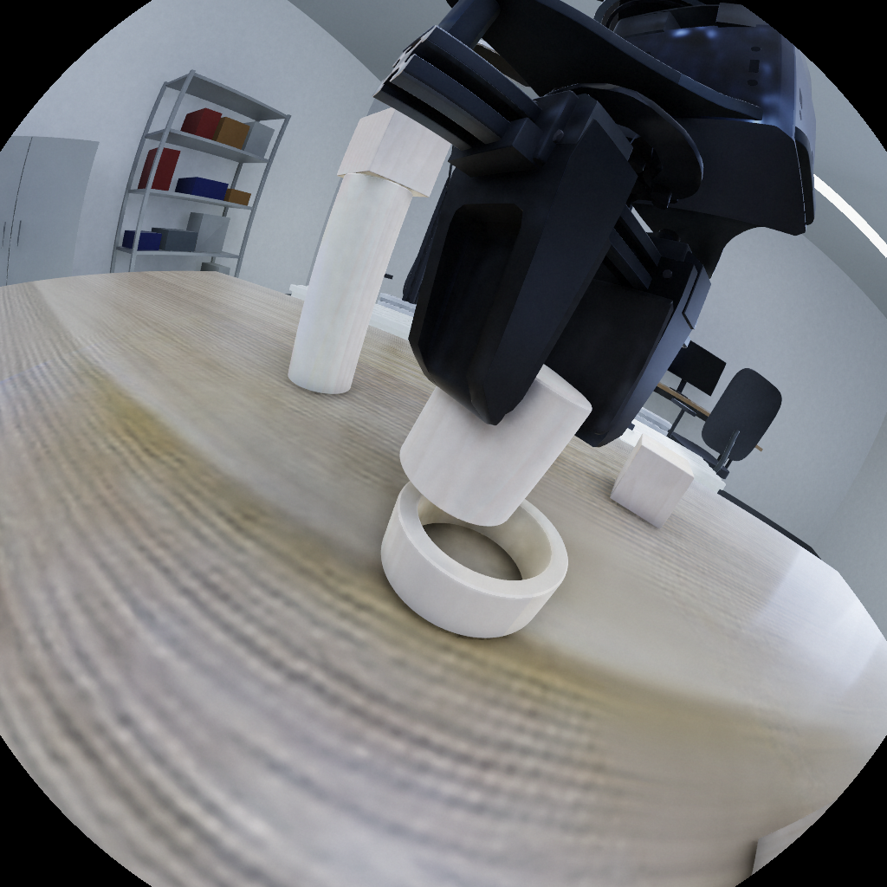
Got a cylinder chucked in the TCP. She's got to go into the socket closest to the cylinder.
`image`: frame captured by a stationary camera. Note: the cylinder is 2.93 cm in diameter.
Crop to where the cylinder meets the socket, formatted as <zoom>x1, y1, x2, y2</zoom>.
<zoom>250, 340, 600, 690</zoom>
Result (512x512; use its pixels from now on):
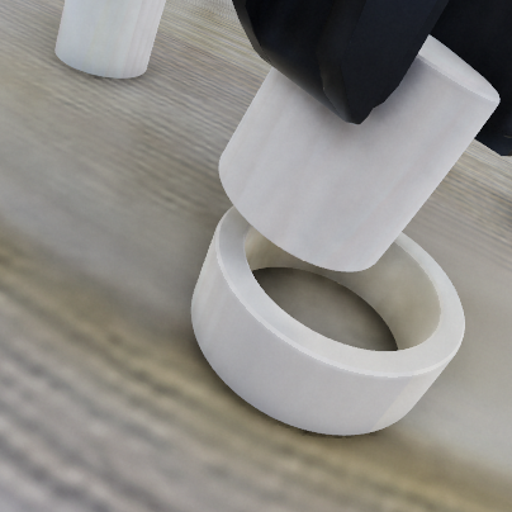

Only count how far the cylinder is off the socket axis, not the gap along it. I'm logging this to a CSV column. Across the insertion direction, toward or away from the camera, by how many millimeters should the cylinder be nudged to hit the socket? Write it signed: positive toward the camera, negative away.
3.8

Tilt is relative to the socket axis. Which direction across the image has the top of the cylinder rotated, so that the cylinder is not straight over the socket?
Right

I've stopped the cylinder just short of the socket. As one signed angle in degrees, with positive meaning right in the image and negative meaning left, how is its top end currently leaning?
9°

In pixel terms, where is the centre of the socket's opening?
(348, 268)

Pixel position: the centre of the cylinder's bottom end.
(302, 202)

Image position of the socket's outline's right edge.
(442, 312)

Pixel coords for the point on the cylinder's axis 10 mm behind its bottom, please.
(336, 153)

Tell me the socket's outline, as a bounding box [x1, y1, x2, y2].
[245, 204, 442, 349]

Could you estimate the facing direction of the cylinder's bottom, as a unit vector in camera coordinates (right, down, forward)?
[-0.49, 0.77, 0.41]

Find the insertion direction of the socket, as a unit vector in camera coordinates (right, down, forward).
[-0.34, 0.85, 0.41]

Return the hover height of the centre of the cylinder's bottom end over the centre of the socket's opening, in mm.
4.8 mm

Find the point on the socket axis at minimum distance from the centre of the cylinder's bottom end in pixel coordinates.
(361, 244)

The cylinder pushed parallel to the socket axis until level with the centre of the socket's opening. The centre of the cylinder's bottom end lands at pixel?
(292, 226)
